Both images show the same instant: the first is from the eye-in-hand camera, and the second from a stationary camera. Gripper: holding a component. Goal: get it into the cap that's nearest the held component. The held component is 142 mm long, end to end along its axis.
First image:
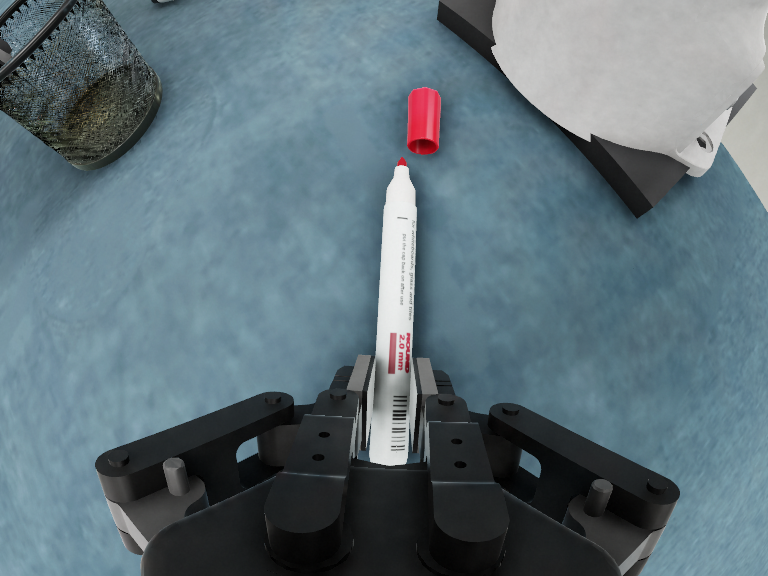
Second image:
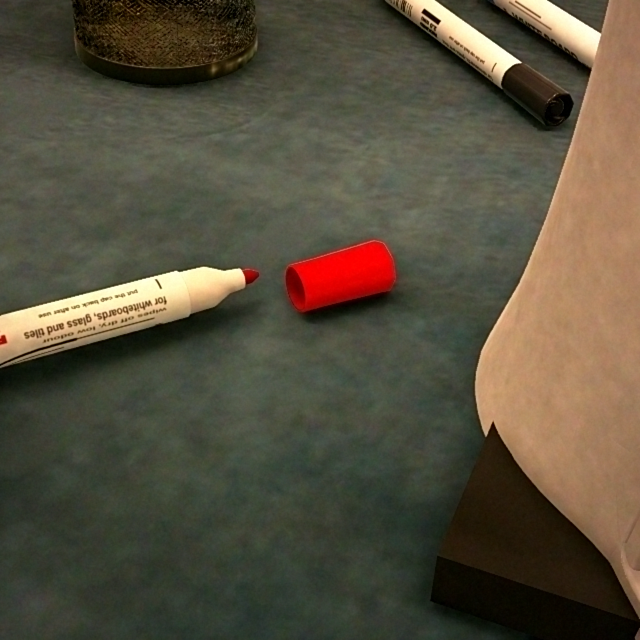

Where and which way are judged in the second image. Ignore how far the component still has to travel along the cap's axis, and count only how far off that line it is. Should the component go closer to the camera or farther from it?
Closer
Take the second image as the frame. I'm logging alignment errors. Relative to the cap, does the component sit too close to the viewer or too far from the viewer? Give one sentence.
It sits too far from the viewer.
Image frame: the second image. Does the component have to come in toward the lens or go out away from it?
in
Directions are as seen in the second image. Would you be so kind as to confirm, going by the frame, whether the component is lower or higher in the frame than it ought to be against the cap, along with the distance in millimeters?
Higher, 7.6 mm
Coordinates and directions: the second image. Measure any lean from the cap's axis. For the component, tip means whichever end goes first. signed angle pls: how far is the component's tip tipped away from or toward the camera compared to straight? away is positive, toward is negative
+2°
